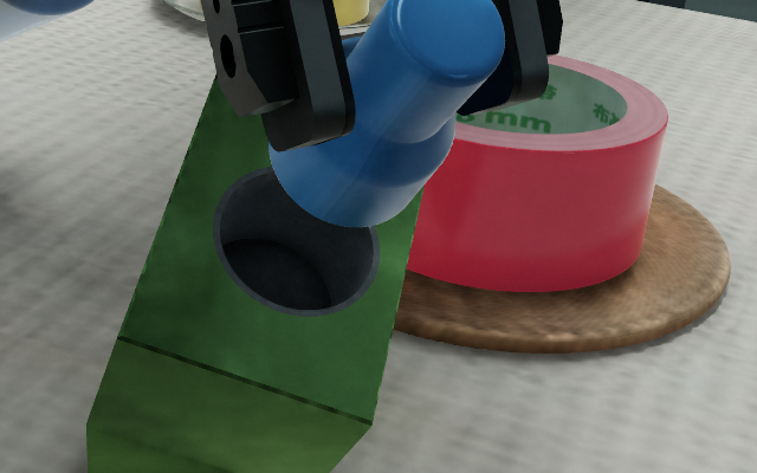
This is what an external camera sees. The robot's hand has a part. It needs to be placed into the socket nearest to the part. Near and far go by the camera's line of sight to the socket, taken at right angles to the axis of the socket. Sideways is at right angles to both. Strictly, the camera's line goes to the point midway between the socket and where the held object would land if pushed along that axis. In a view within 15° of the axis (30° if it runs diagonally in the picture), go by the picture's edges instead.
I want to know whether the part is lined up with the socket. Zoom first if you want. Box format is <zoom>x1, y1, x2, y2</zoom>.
<zoom>140, 0, 590, 450</zoom>
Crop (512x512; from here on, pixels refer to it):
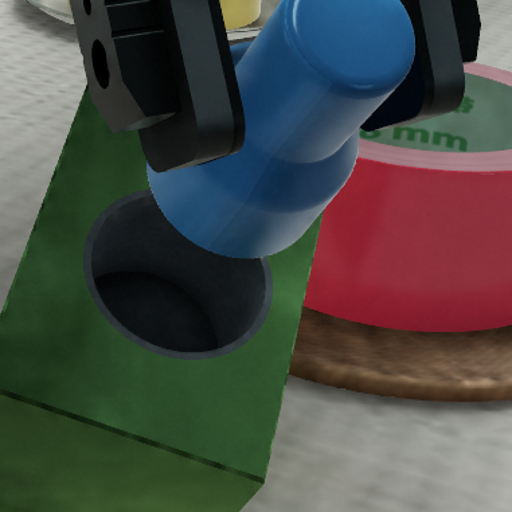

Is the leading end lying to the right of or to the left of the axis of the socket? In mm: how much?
0.1 mm left

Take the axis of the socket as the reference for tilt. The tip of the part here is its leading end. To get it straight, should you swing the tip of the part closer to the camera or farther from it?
closer

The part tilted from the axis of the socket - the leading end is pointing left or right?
Left

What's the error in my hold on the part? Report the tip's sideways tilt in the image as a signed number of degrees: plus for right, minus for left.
-5°

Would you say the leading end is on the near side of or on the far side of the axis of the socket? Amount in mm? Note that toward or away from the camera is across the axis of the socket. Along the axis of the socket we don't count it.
0.1 mm to the near side
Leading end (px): x=234, y=172
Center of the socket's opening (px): x=180, y=271
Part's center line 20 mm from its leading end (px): x=278, y=118
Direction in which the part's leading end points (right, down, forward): [-0.34, 0.33, 0.88]
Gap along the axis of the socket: 31.7 mm
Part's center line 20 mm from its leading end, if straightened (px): x=277, y=97
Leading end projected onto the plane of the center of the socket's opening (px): x=179, y=271
